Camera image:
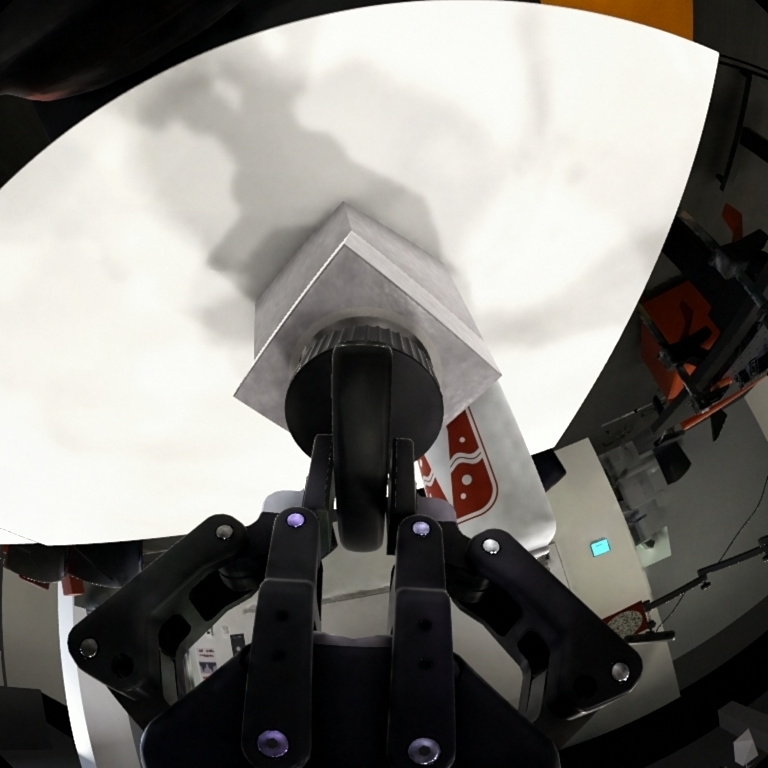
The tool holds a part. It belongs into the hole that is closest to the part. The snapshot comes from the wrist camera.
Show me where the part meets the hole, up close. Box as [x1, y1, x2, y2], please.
[180, 160, 570, 550]
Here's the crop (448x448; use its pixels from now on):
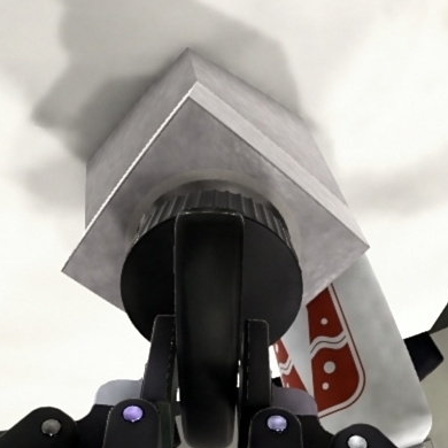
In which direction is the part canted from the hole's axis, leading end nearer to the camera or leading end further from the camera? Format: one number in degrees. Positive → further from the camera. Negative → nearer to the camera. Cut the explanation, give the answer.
3
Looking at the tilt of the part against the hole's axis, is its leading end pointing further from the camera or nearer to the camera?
Further
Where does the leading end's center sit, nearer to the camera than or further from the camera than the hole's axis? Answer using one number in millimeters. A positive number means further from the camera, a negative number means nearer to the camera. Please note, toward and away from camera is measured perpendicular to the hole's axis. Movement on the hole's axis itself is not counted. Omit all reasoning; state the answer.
-5.0
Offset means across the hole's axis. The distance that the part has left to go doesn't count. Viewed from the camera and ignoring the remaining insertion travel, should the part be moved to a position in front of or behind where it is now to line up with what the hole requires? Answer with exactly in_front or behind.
behind
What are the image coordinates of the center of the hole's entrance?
(212, 253)
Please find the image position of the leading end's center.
(212, 266)
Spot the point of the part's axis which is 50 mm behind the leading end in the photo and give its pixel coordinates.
(208, 346)
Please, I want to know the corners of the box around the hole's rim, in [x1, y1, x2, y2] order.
[135, 179, 290, 313]
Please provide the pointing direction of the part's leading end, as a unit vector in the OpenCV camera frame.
[-0.02, -0.48, 0.88]
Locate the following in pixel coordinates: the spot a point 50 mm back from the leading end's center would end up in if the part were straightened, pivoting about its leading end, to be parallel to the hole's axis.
(206, 351)
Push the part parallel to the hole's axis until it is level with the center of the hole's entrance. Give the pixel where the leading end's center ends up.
(214, 243)
